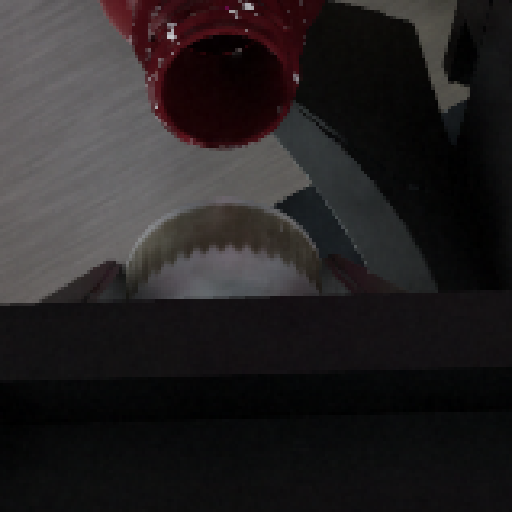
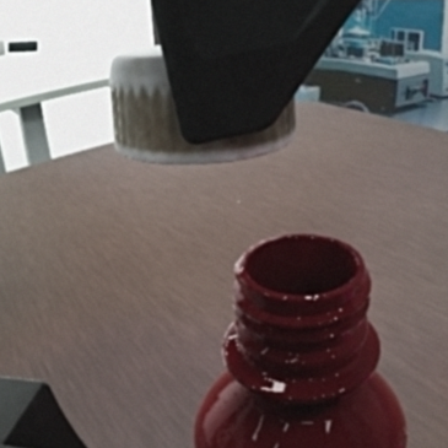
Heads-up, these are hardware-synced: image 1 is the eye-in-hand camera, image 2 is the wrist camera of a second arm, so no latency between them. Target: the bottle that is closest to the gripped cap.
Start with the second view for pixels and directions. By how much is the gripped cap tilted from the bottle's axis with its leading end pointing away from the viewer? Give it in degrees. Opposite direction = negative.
-1

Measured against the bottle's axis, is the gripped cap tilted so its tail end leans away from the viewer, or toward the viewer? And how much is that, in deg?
away, 1 degree

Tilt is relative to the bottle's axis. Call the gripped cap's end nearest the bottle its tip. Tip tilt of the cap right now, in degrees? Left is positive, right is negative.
+2°

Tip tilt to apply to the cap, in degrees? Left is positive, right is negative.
-2°

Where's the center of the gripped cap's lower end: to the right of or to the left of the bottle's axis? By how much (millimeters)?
left, 16.1 mm

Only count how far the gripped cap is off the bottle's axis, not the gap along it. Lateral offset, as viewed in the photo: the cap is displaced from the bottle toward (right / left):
Left
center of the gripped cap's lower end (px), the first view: (223, 283)
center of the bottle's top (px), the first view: (224, 90)
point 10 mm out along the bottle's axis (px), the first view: (227, 126)
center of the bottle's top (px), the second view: (301, 262)
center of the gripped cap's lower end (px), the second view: (204, 137)
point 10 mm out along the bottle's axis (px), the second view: (301, 214)
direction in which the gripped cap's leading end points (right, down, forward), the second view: [0.02, 0.90, 0.43]
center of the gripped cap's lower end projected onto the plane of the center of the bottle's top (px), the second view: (217, 267)
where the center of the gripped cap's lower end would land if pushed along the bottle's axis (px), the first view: (216, 170)

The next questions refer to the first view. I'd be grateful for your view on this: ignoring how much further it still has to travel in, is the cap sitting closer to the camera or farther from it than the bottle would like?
farther
